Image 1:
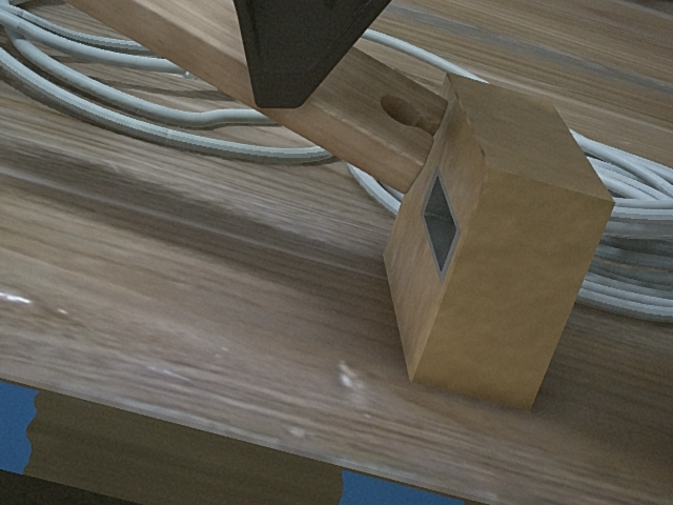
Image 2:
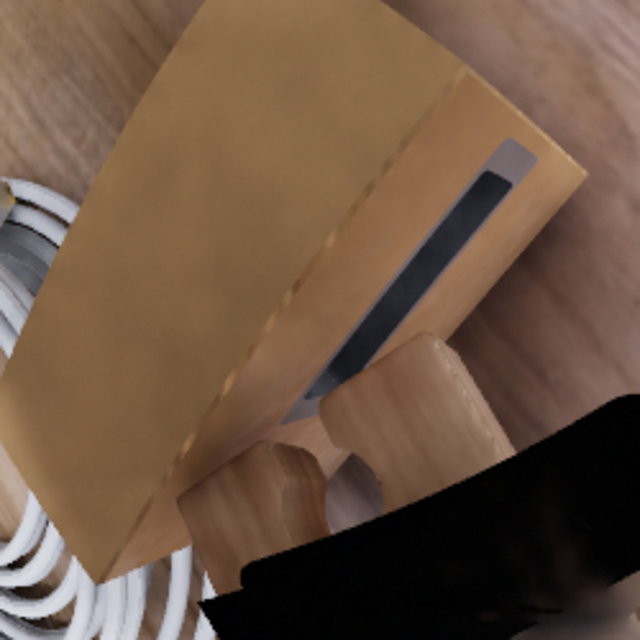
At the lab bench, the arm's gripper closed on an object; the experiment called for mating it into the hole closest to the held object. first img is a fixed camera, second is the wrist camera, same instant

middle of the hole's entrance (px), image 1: x=439, y=221
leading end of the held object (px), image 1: x=428, y=147
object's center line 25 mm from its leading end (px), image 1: x=349, y=101
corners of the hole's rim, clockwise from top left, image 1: x=437, y=174, x=456, y=230, x=440, y=273, x=423, y=214
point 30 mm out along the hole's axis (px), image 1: x=332, y=193
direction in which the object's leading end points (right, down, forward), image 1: [0.87, 0.49, 0.07]
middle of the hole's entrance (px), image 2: x=407, y=291
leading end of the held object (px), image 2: x=310, y=424
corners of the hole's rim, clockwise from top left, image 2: x=486, y=168, x=514, y=184, x=345, y=390, x=300, y=401
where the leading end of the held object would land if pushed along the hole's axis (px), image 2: x=280, y=390
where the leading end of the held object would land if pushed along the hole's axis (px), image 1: x=448, y=152
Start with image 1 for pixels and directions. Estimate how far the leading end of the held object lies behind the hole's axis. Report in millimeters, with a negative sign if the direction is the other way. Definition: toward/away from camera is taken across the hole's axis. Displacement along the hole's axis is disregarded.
11
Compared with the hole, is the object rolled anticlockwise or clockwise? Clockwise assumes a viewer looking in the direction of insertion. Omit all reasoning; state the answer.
clockwise
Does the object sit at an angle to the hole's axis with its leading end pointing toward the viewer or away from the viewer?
toward
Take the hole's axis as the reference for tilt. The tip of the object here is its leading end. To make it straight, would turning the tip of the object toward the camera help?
No
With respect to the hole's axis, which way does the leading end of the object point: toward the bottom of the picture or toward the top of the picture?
down
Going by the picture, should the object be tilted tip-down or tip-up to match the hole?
tip-up
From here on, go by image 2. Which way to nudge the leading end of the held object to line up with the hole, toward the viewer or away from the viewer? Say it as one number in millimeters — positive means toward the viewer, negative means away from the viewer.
-6
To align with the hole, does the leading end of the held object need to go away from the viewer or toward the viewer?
away
